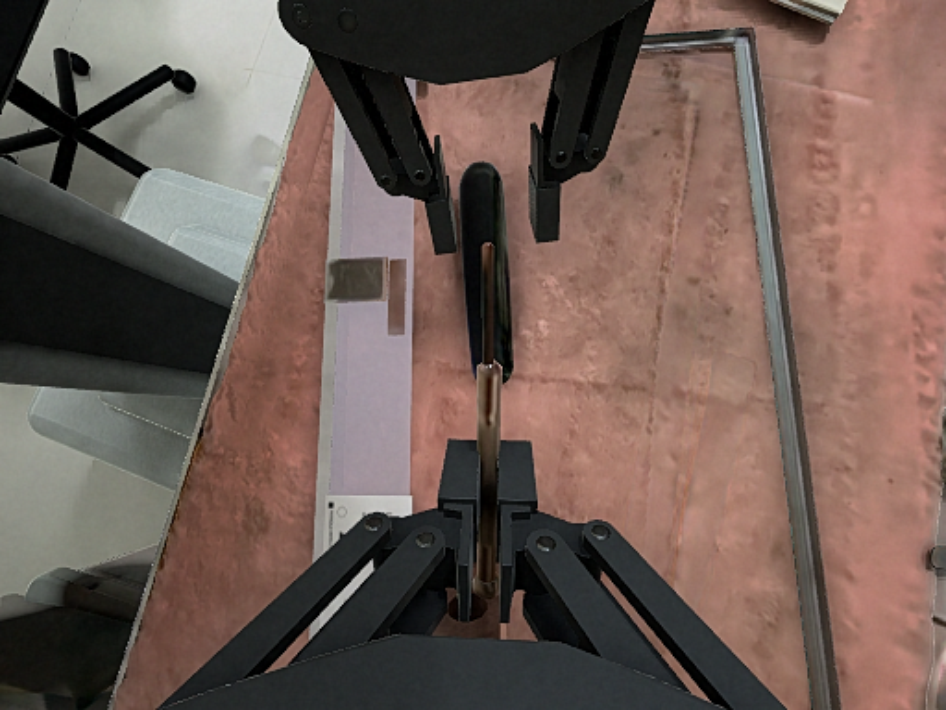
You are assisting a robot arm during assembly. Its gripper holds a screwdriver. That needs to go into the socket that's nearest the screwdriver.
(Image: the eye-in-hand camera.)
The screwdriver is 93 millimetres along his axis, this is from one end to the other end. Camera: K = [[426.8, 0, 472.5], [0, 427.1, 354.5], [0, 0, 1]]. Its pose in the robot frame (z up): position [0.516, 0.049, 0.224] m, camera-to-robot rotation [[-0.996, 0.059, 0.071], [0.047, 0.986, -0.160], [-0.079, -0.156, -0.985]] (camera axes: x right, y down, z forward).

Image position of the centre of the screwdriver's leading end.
(487, 587)
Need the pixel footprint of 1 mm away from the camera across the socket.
2.5
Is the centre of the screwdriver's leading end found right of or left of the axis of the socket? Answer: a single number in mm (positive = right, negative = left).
6
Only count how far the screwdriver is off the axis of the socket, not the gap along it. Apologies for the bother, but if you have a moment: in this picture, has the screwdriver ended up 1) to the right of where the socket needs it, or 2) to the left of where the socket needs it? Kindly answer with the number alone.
1
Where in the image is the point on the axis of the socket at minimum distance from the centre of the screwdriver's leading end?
(465, 587)
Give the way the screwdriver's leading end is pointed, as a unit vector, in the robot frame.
[0.08, 0.82, -0.56]
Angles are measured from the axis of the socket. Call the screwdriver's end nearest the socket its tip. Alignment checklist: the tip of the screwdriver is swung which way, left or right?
left
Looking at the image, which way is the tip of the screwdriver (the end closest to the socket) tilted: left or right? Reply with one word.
left
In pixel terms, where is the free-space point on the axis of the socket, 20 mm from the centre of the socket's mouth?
(462, 539)
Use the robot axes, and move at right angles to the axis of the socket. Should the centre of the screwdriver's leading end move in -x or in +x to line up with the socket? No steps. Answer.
+x
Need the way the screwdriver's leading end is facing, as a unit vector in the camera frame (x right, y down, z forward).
[0.01, 0.90, 0.43]
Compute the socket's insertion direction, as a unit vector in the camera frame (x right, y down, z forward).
[0.07, 0.99, 0.12]
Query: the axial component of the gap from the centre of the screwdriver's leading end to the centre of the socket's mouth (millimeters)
6 mm
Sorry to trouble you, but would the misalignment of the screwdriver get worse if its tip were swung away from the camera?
Yes
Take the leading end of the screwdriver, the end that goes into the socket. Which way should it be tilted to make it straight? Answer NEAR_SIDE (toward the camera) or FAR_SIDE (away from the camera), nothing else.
NEAR_SIDE
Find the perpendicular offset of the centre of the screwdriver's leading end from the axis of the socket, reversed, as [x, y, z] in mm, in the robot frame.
[5.9, 0.0, -0.1]
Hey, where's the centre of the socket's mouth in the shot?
(467, 606)
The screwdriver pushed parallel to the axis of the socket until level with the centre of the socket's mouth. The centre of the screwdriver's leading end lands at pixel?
(488, 606)
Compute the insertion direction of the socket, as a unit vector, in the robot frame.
[0.00, 0.96, -0.27]
